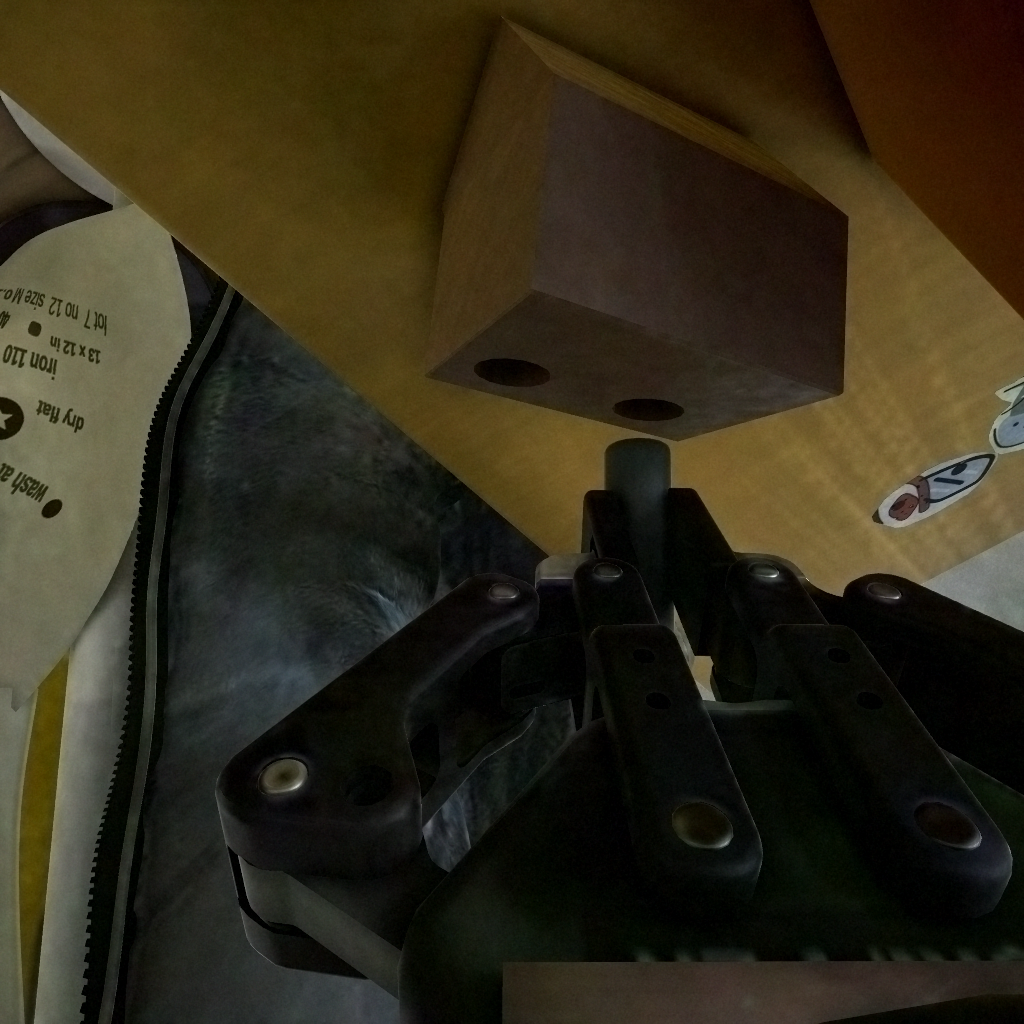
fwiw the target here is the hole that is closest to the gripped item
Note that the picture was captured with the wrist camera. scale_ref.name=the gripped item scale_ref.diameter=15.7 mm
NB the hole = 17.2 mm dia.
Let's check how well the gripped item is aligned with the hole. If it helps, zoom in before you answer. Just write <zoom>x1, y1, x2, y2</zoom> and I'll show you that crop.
<zoom>520, 380, 740, 600</zoom>
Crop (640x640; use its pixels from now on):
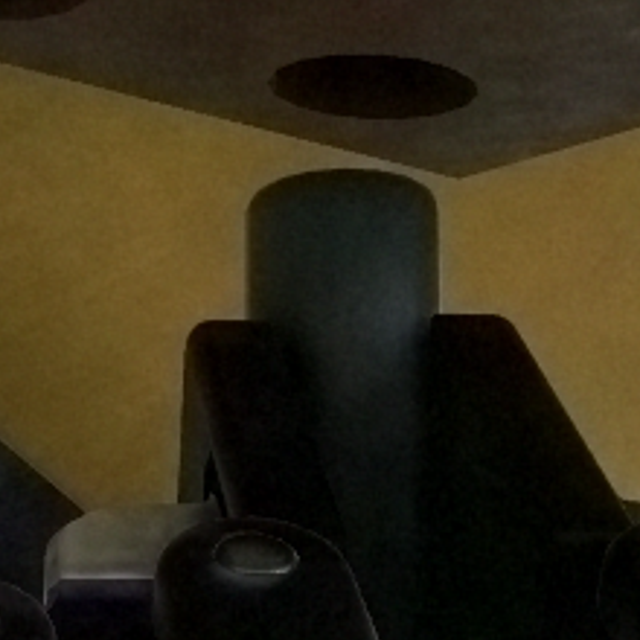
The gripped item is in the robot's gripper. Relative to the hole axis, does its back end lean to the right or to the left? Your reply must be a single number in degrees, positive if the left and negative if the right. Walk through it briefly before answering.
Leading end at [341, 192]
20 mm back along its center line: [344, 427]
If it were straight, that would be at [323, 428]
The difference has a component of 20.8 px to the right
At about 12.45 px/mm, that's 20.8 / 12.45 = 1.7 mm
Its back end leans asin(1.7 / 20) = 5° that way, so its leading end points to the left
Answer: -5
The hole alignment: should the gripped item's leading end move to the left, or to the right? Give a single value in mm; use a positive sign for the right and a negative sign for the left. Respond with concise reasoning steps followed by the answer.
Leading end at [341, 192], hole at [372, 88]
Gap along the axis ≈ 9.2 mm
Pushed straight in, it lands at [349, 85]
Its miss has a component of 23.2 px to the left
Scale that way ≈ 12.08 px/mm
Offset = 23.2 / 12.08 = 1.9 mm
Answer: 1.9
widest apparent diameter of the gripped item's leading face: 193 px
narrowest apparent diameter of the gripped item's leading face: 58 px
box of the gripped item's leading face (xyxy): [245, 161, 438, 220]
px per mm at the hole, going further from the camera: 3.7
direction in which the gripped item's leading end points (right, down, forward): [0.03, -0.98, 0.22]
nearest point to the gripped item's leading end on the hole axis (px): [364, 194]
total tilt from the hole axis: 6°
